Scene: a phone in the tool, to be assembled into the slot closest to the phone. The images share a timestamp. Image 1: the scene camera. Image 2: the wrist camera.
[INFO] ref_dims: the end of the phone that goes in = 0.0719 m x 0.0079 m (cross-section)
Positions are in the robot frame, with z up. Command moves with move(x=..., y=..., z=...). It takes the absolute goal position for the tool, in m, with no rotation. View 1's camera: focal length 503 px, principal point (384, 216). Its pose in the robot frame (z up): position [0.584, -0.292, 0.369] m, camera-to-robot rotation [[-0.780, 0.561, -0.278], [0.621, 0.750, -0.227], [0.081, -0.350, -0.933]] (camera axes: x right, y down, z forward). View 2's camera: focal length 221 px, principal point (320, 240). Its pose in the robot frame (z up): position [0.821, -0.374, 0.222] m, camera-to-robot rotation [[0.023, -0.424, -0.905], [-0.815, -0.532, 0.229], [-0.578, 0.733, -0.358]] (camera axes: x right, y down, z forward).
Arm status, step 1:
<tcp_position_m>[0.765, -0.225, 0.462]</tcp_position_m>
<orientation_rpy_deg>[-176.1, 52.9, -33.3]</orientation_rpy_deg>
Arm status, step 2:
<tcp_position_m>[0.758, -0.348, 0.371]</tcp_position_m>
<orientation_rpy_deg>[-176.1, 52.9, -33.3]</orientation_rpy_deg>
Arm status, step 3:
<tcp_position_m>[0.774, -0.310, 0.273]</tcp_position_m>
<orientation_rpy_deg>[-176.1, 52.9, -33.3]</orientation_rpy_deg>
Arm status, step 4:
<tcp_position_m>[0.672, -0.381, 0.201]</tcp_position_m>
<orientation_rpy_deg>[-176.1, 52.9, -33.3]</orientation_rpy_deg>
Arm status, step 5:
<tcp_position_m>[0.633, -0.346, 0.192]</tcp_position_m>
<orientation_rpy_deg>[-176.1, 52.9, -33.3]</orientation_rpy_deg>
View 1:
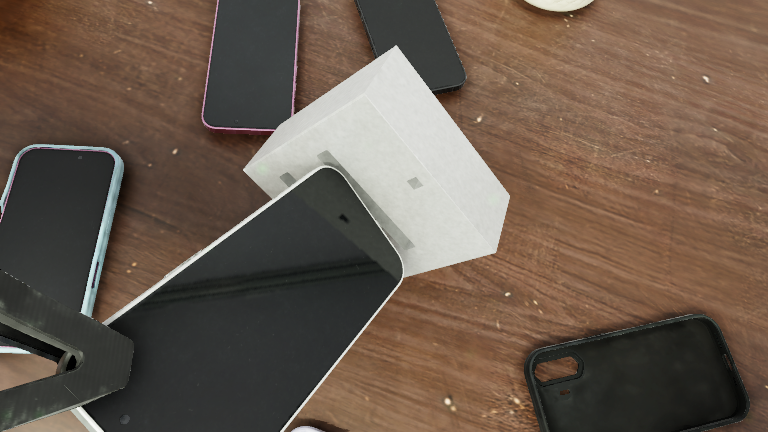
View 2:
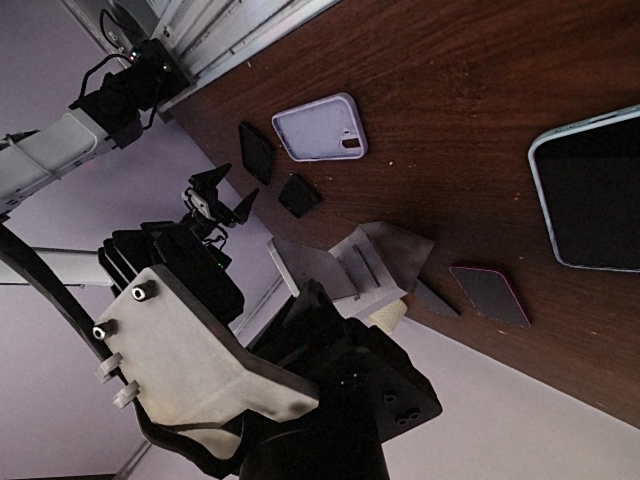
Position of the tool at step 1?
[0.765, -0.225, 0.462]
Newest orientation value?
[-176.1, 52.9, -33.3]
